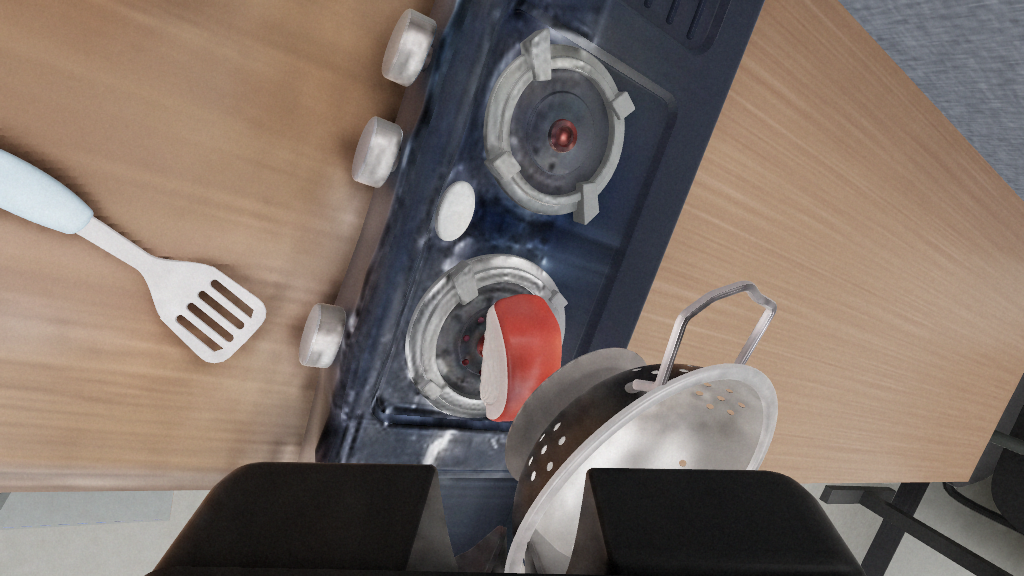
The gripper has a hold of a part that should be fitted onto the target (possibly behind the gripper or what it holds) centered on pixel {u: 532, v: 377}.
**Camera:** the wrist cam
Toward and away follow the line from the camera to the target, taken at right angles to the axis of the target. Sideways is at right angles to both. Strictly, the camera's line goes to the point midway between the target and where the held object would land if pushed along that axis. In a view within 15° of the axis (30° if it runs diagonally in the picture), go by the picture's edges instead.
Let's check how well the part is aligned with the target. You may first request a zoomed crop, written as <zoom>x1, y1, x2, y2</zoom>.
<zoom>460, 260, 750, 550</zoom>
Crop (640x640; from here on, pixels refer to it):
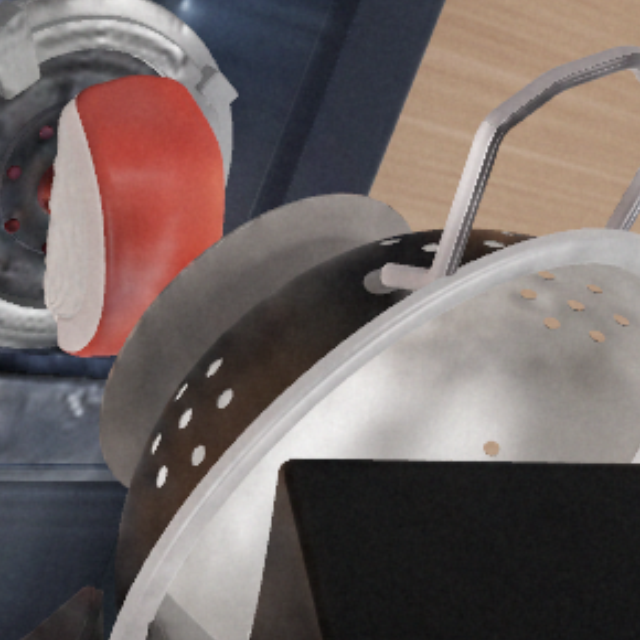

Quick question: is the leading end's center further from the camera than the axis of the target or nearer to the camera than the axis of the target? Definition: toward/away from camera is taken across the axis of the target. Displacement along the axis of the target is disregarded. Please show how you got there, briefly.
Leading end at (266, 351), target at (160, 258)
Gap along the axis ≈ 40.2 mm
Pushed straight on, it lands at (142, 244)
Its miss has a component of 22.8 px nearer to the camera
Scale that way ≈ 4.08 px/mm
Offset = 22.8 / 4.08 = 5.6 mm
Final answer: nearer

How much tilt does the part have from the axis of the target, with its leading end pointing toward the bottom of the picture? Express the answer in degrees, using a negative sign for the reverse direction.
-7

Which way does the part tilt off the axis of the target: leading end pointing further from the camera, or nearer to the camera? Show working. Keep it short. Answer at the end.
Leading end at (266, 351)
20 mm back along its center line: (345, 443)
If it were straight, that would be at (347, 421)
The difference has a component of 14.2 px further from the camera
At about 4.49 px/mm, that's 14.2 / 4.49 = 3.2 mm
Its tail end leans asin(3.2 / 20) = 9° that way, so its leading end points nearer to the camera
Final answer: nearer
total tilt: 12 degrees
